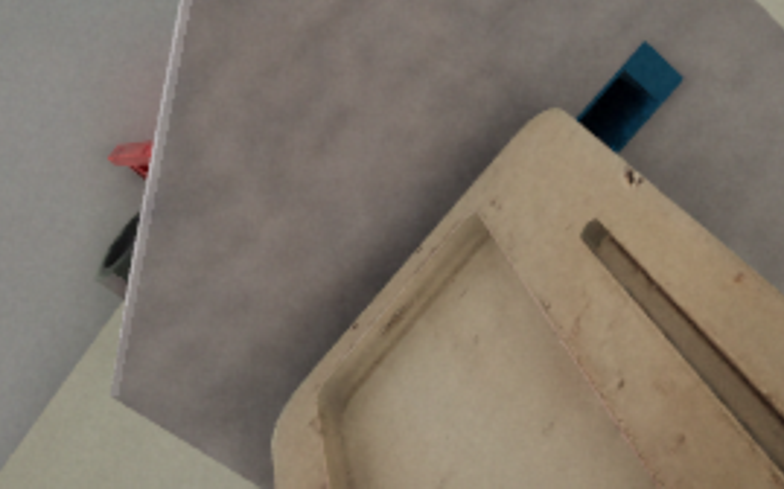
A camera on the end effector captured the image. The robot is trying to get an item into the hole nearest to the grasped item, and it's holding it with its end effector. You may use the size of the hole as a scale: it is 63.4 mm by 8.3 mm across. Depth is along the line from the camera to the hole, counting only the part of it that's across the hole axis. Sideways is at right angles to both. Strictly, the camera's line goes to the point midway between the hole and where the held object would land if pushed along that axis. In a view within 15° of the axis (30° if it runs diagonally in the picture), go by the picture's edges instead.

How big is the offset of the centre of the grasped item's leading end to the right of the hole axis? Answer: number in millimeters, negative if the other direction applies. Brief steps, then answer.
Leading end at (427, 272), hole at (507, 237)
Gap along the axis ≈ 4.9 mm
Pushed straight in, it lands at (420, 258)
Its miss has a component of 85.7 px to the left
Scale that way ≈ 6.51 px/mm
Offset = 85.7 / 6.51 = 13.2 mm
So: -13.2
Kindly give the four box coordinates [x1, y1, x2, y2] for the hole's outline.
[353, 69, 658, 403]
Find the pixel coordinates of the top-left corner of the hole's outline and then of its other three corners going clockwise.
(624, 69), (658, 101), (392, 403), (353, 376)
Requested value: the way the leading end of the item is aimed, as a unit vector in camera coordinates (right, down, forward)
[-0.24, -0.19, 0.95]
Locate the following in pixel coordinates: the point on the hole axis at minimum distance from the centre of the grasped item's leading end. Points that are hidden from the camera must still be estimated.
(517, 250)
